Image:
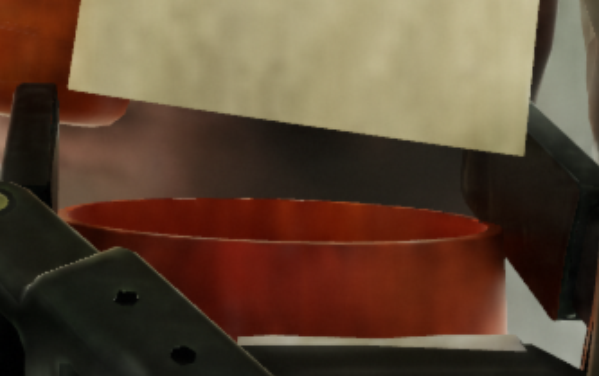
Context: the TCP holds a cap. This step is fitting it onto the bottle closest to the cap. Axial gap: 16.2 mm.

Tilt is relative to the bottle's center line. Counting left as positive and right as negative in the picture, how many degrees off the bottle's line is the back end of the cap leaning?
-7°
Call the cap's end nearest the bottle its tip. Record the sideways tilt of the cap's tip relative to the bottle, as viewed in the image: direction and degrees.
Left, 7°
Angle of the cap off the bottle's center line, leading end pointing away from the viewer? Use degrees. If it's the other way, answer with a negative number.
0
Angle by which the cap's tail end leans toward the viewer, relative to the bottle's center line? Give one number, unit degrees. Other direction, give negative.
0
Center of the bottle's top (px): (287, 121)
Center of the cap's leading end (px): (270, 214)
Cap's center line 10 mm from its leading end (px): (270, 275)
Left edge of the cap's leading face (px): (55, 207)
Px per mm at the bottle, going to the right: 6.6
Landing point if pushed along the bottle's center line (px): (281, 120)
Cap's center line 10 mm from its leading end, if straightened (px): (262, 274)
